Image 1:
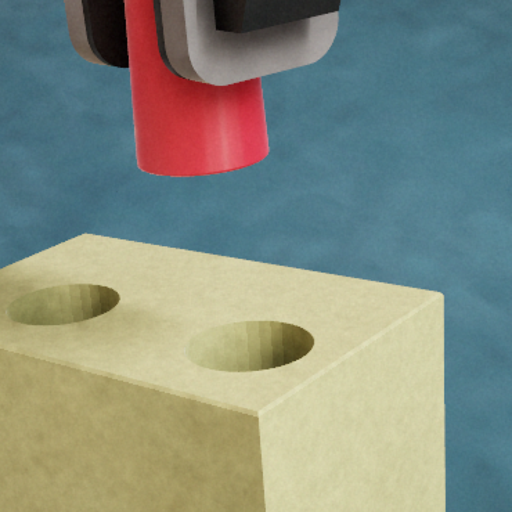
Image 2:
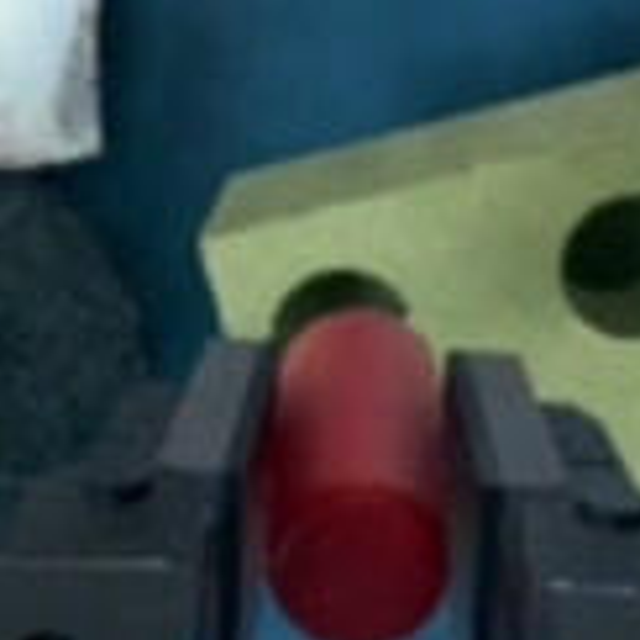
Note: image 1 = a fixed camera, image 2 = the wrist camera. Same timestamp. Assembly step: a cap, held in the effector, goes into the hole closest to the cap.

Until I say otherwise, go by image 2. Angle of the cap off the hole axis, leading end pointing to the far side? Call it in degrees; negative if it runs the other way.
0
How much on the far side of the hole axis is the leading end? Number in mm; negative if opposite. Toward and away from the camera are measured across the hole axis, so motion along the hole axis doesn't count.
-3.6
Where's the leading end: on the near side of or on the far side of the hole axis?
near side
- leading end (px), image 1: (203, 158)
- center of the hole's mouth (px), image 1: (248, 345)
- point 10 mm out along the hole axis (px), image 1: (243, 278)
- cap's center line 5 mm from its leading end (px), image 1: (199, 121)
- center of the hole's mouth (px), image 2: (343, 340)
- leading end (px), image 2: (359, 387)
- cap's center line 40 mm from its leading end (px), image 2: (357, 553)
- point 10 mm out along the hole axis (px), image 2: (341, 366)
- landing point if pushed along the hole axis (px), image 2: (360, 314)
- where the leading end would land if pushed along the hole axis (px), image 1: (219, 348)
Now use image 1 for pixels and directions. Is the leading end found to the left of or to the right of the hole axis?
left
